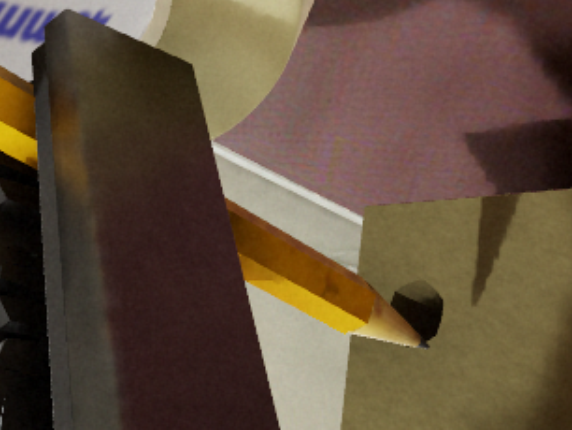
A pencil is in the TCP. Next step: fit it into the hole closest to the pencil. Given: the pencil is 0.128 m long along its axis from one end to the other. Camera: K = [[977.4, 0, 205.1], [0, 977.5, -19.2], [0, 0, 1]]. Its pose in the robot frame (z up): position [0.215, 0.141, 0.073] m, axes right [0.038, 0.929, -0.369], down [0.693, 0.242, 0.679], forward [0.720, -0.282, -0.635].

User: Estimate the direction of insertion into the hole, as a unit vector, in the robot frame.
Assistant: [0.75, 0.59, -0.30]
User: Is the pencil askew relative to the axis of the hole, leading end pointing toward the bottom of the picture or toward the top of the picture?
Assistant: Down
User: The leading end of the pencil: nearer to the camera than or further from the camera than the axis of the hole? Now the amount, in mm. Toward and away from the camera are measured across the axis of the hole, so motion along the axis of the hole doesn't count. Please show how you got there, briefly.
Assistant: Leading end at [427, 347], hole at [415, 312]
Gap along the axis ≈ 7.9 mm
Pushed straight in, it lands at [457, 359]
Its miss has a component of 55.6 px nearer to the camera
Scale that way ≈ 5.6 px/mm
Offset = 55.6 / 5.6 = 9.9 mm
Answer: Nearer, 9.9 mm
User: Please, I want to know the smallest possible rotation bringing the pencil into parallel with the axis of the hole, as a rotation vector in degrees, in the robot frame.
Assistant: [-4, 3, -3]
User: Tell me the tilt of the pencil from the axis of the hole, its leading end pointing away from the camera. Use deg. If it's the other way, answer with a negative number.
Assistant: -5
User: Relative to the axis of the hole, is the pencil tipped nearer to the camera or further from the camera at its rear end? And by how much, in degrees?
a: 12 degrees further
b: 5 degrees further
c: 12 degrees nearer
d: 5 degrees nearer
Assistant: b
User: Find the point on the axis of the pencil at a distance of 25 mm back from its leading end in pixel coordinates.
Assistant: [315, 283]
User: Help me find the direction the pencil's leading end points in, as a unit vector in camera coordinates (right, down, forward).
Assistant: [0.71, 0.52, 0.48]
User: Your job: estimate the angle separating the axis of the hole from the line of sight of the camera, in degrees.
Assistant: 37 degrees
